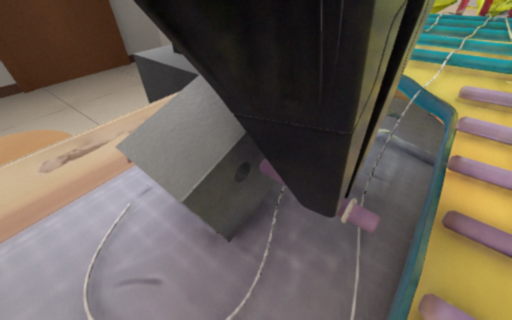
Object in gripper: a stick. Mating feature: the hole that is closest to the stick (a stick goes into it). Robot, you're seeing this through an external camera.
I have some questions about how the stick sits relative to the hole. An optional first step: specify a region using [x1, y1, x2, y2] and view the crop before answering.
[210, 110, 310, 210]
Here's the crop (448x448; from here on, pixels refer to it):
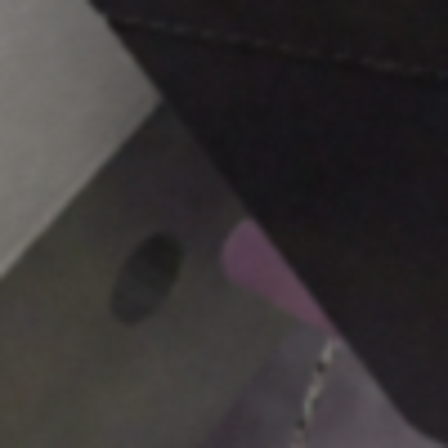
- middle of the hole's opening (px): (147, 279)
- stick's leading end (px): (238, 245)
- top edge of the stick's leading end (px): (255, 215)
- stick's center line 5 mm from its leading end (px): (288, 271)
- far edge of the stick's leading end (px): (251, 253)
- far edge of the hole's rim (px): (170, 290)
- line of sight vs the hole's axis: 60°
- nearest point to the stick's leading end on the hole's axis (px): (186, 302)
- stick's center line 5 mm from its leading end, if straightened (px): (288, 272)
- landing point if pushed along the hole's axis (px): (199, 223)

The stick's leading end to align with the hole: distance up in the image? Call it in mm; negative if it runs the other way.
-6.0

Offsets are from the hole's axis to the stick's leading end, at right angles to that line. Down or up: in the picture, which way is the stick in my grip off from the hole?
up

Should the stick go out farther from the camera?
No
